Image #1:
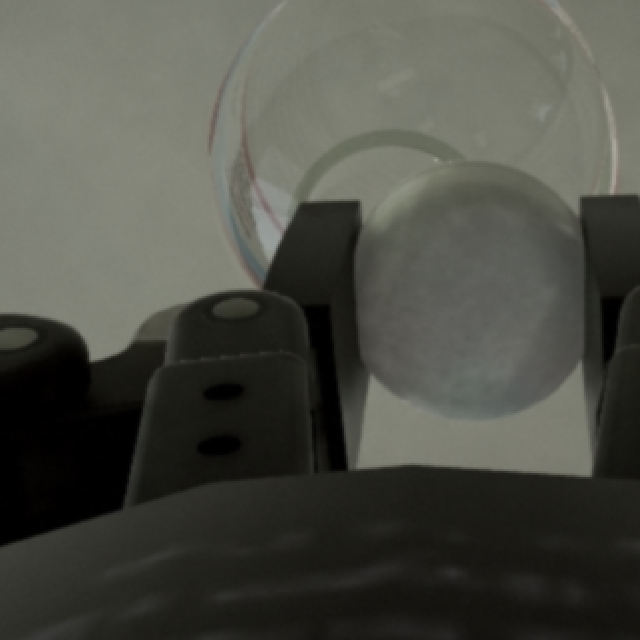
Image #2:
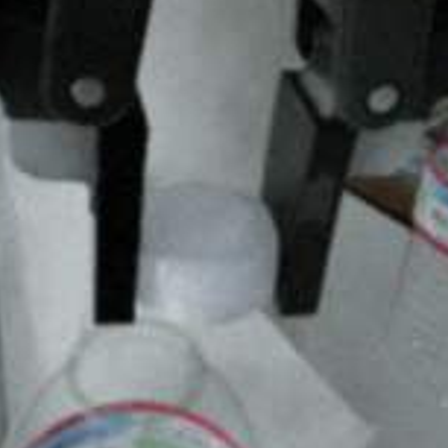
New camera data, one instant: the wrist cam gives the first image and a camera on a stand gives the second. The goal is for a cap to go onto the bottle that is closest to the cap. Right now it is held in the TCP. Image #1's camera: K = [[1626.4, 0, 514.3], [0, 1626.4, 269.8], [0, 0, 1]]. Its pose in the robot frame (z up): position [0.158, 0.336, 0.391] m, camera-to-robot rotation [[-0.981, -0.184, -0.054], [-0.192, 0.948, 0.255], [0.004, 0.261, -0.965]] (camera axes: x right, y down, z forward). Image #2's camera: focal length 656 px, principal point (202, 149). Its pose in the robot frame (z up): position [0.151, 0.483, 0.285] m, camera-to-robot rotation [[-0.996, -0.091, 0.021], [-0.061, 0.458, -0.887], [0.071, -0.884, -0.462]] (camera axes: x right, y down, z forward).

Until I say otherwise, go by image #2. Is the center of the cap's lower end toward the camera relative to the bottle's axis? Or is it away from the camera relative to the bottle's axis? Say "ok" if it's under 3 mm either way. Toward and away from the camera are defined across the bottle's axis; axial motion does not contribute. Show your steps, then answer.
Image #2: leading end at (198, 272), bottle at (138, 325)
Image #1: leading end at (473, 278), bottle at (388, 257)
Let g be the gap along the axis, d the offset away from image #2's camera, and s the offset to the right in image #2
s ≈ 10.5 mm
In image #2 it looks 9.5 mm out along the axis: 0.73 g + 0.68 d - 0.04 s = 9.5
In image #1 it looks -0.3 mm out along the axis: 0.26 g - 0.95 d - 0.15 s = -0.3
Solving: g = 11.8 mm, d = 1.9 mm
=> ok
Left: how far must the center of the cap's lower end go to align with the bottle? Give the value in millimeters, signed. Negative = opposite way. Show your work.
Leading end at (198, 272), bottle at (138, 325)
Gap along the axis ≈ 11.8 mm
Pushed straight on, it lands at (194, 321)
Its miss has a component of 55.2 px right
Scale that way ≈ 5.25 px/mm
Offset = 55.2 / 5.25 = 10.5 mm
=> 10.5
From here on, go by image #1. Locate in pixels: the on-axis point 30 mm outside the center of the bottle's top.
(368, 329)
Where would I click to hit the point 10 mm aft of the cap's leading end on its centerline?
(470, 304)
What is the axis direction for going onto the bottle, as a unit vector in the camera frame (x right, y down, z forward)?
[0.00, -0.26, 0.97]
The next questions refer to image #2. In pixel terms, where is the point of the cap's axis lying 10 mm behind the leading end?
(202, 228)
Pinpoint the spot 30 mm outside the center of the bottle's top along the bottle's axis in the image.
(143, 189)
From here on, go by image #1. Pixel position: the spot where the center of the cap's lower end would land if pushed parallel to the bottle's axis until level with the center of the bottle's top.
(474, 253)
